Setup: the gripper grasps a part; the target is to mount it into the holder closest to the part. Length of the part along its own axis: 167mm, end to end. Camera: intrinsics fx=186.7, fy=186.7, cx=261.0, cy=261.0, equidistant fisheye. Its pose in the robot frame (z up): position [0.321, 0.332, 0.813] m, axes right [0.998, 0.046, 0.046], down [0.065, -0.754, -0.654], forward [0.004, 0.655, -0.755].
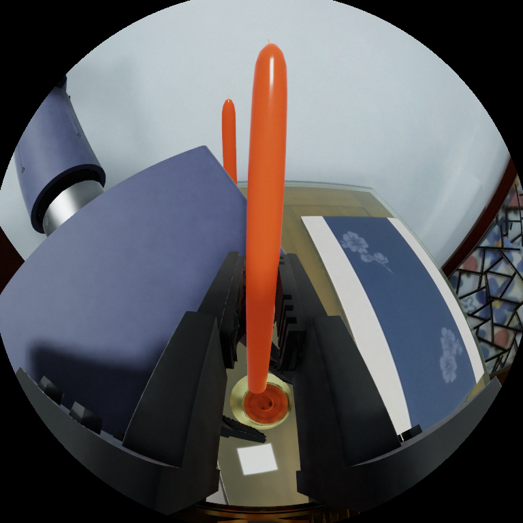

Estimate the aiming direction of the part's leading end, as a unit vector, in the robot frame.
[0.02, -0.41, -0.91]

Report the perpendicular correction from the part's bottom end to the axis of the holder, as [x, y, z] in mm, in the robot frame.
[7.5, -12.6, 0.0]

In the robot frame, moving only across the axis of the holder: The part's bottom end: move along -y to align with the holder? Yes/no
yes

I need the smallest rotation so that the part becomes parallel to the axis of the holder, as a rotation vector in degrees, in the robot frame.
[24, 1, 0]

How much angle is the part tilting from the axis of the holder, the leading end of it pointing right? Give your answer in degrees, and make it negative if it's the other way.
0

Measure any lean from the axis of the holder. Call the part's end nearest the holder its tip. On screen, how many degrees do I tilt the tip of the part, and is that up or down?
24°, up

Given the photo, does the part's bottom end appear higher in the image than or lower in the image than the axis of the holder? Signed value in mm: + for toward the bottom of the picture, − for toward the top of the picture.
-12.9

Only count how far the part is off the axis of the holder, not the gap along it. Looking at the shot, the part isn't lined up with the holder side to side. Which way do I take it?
Right

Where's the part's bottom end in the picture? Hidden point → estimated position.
x=257, y=386

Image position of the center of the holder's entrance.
x=265, y=404

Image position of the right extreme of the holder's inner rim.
x=287, y=403

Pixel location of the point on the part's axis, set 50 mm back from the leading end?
x=259, y=336

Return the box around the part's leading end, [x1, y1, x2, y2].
[247, 379, 266, 394]

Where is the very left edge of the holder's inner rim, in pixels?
x=244, y=403

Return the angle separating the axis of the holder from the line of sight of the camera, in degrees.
5°

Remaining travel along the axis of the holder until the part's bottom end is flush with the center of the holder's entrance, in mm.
Can't tell exactly when looking along the axis: about 8 to 24 mm. A side view would help.

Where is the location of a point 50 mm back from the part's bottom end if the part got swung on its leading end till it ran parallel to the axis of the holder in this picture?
x=260, y=381
